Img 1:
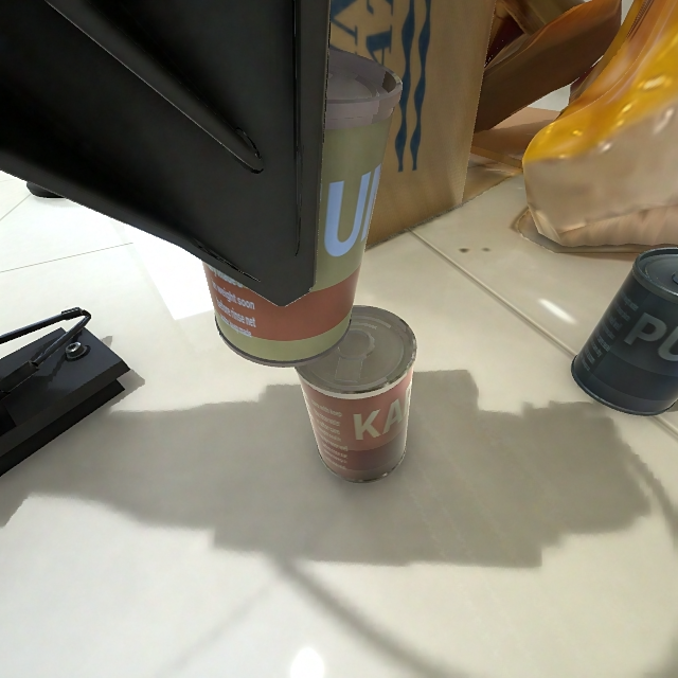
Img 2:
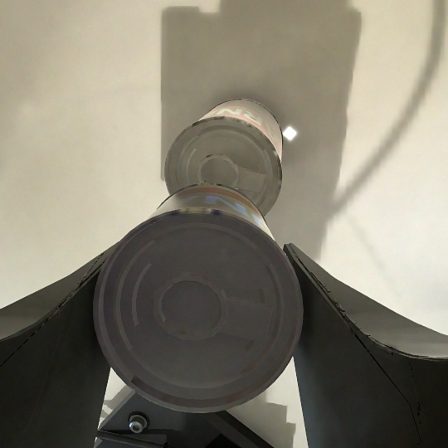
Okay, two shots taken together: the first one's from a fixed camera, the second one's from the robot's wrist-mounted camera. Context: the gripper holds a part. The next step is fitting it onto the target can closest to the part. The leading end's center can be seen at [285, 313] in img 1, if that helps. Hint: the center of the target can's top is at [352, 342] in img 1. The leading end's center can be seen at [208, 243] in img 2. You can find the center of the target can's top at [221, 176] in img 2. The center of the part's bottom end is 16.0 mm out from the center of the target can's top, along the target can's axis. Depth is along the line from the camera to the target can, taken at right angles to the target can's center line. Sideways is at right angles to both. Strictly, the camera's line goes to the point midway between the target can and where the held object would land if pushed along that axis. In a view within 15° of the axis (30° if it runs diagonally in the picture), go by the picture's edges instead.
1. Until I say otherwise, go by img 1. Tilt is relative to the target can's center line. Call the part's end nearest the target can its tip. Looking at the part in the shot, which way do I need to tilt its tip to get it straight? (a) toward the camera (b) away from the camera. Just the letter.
a

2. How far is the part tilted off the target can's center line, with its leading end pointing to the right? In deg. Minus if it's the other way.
-11

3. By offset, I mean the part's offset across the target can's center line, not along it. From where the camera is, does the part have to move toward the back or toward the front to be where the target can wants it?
front

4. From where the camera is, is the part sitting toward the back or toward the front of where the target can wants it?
back
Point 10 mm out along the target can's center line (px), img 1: [351, 325]
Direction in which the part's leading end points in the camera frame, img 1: [-0.12, 0.63, 0.77]
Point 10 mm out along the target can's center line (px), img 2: [218, 182]
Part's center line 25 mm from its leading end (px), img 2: [206, 258]
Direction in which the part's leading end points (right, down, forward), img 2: [0.03, -0.08, 1.00]
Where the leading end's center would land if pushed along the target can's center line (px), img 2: [213, 229]
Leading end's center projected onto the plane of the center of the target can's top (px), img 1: [292, 341]

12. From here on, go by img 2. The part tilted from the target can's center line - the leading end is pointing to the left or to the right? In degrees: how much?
2° left
